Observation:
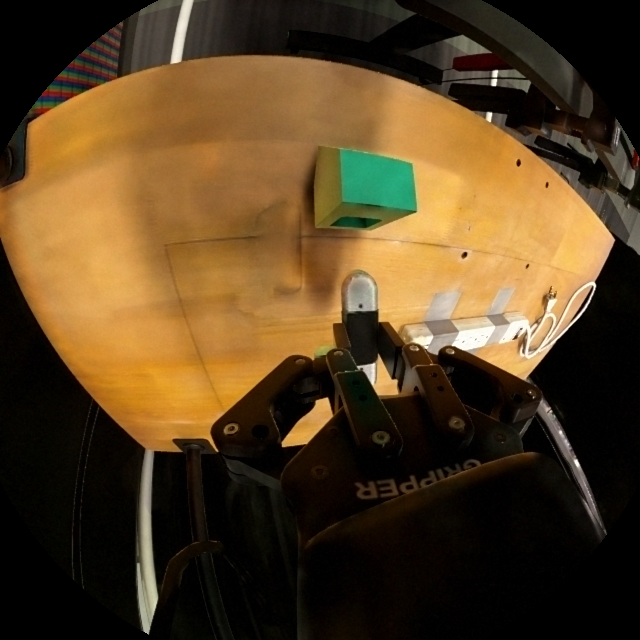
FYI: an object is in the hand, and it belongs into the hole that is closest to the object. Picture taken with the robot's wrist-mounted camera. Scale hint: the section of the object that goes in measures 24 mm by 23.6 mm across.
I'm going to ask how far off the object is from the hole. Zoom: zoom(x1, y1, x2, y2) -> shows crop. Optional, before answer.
zoom(240, 180, 500, 440)
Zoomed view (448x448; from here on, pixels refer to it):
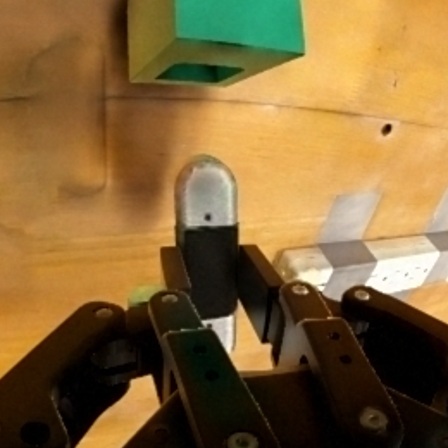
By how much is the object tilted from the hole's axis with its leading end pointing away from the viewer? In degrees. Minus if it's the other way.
-7
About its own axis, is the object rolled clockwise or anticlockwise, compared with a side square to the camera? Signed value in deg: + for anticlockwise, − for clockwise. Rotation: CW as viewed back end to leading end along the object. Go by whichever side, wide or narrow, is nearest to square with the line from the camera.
-4
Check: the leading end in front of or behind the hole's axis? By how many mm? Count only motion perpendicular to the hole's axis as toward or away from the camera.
Unclear from this view: somewhere between 7.0 mm in front and 6.0 mm behind. I'd look again from closer, or from another side.
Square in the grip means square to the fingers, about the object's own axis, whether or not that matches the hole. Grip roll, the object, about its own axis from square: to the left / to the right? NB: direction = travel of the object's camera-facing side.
left
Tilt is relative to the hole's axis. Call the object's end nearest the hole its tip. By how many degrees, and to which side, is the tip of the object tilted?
2° to the left
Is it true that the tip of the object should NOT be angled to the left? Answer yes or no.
yes
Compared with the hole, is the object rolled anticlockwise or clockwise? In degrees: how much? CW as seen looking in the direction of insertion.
anticlockwise, 18°
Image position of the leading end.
[202, 156]
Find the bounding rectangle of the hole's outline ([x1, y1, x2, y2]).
[153, 62, 249, 83]
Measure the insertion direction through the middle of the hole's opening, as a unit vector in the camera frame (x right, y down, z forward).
[-0.02, -0.99, -0.16]
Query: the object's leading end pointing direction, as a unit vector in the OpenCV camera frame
[-0.07, -0.96, -0.28]
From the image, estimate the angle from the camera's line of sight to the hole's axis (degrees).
77°
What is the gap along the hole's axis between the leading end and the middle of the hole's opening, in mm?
32.4 mm
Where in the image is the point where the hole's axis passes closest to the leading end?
[201, 156]
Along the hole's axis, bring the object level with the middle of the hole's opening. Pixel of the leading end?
[200, 73]
